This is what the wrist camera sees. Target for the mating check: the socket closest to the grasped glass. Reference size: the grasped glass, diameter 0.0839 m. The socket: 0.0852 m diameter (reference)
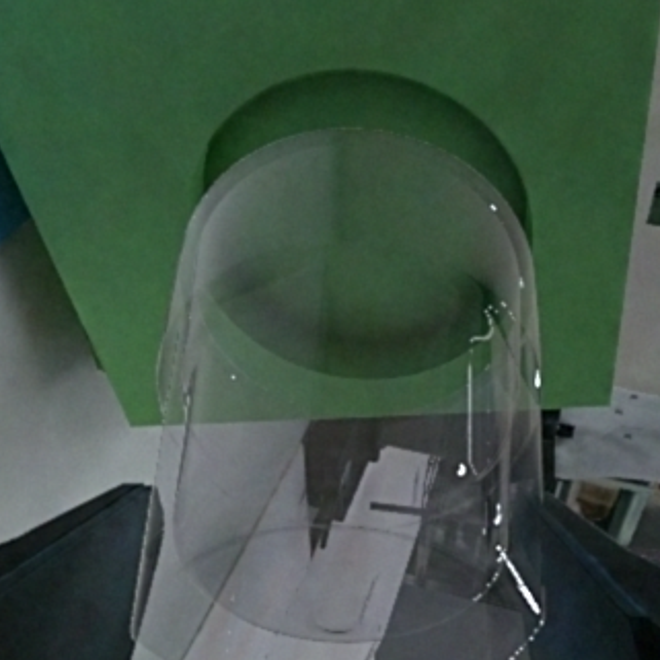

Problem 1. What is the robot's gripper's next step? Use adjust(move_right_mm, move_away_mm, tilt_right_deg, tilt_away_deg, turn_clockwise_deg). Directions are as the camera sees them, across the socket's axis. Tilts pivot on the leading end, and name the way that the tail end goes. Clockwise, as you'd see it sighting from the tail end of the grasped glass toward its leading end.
adjust(-1.2, -5.4, -2, -1, 0)

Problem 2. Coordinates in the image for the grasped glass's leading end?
[358, 297]

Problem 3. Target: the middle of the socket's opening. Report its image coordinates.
[360, 248]

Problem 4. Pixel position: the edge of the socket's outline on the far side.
[343, 377]

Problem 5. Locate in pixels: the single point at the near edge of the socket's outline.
[383, 71]

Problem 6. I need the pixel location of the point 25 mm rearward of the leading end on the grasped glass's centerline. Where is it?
[354, 363]

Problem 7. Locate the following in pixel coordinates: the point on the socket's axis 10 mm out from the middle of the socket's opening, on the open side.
[357, 270]

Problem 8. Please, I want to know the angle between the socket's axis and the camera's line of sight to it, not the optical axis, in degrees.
31

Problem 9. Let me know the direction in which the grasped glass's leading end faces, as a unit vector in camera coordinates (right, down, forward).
[-0.01, -0.71, 0.71]

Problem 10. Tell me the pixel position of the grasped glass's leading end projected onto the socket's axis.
[356, 277]

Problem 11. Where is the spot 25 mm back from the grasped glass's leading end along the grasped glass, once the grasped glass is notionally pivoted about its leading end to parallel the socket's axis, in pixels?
[350, 362]

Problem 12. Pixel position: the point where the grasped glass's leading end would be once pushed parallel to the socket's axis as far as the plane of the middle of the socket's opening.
[362, 267]
